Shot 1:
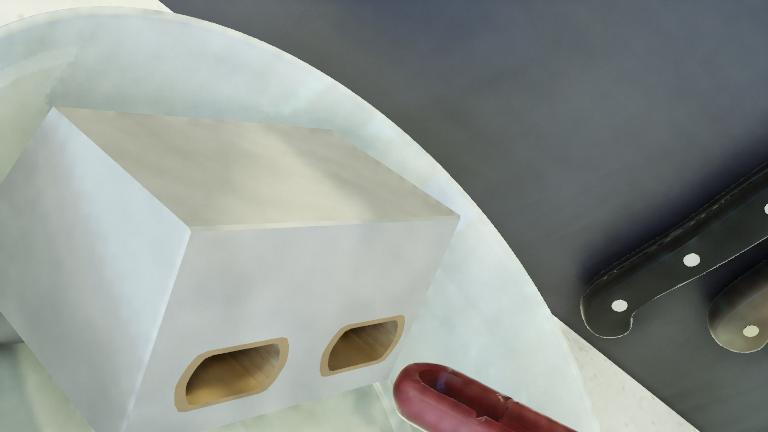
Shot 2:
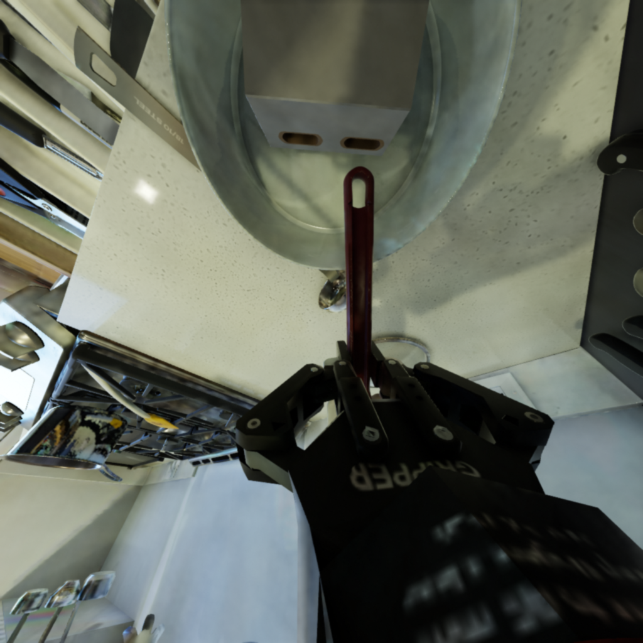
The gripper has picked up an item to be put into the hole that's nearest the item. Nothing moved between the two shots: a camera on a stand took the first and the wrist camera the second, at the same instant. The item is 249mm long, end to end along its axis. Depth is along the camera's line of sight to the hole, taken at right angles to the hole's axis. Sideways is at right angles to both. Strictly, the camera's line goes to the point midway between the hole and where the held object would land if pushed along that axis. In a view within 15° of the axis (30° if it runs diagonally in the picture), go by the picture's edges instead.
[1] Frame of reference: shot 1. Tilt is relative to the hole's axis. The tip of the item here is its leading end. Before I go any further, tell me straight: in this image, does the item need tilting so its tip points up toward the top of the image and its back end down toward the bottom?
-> Yes
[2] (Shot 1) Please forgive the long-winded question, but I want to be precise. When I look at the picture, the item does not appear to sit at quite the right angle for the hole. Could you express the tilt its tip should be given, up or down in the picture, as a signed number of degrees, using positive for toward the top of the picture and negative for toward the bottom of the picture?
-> +11°
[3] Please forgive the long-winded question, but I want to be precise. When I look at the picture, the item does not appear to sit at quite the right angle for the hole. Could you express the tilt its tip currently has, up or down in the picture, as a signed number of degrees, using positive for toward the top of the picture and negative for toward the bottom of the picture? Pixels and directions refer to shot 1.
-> -11°
